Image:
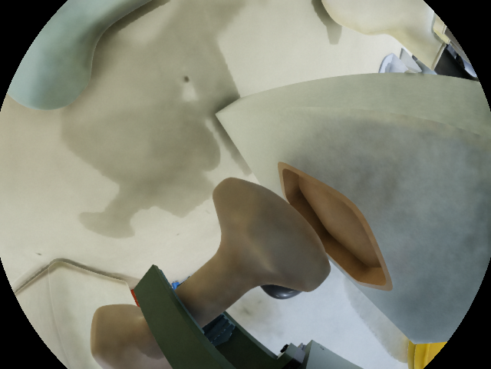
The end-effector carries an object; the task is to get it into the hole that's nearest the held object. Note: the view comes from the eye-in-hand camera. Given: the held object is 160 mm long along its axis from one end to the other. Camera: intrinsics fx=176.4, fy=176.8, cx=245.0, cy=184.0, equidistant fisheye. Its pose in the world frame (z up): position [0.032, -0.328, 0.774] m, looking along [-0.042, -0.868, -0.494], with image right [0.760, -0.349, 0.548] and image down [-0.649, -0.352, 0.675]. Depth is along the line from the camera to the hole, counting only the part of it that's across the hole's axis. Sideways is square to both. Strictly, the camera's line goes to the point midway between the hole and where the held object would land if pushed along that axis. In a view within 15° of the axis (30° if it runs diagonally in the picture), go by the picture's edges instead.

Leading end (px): [290, 214]
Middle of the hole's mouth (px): [327, 233]
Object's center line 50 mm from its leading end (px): [224, 279]
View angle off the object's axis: 78°
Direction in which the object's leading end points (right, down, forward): [0.71, -0.69, 0.15]
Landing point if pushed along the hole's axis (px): [302, 204]
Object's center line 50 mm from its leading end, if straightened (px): [216, 268]
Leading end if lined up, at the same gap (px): [315, 244]
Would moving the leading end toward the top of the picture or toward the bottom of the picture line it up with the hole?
Down
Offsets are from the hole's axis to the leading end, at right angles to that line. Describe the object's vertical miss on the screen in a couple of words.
Too far up
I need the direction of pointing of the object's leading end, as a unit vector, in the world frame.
[0.98, -0.14, -0.15]
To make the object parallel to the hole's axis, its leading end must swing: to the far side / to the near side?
Near side
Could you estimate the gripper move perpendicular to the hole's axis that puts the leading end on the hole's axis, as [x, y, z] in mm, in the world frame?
[0.0, 0.3, 21.0]
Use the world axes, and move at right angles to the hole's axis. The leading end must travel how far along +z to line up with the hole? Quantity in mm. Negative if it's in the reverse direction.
21.0
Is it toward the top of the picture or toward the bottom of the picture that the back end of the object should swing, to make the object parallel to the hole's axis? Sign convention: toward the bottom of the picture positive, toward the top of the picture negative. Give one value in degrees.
-8
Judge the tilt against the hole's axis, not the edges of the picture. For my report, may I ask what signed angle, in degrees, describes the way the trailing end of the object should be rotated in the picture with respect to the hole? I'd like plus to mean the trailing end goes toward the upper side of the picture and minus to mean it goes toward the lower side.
+8°
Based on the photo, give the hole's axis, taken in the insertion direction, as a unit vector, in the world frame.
[0.99, -0.13, 0.00]
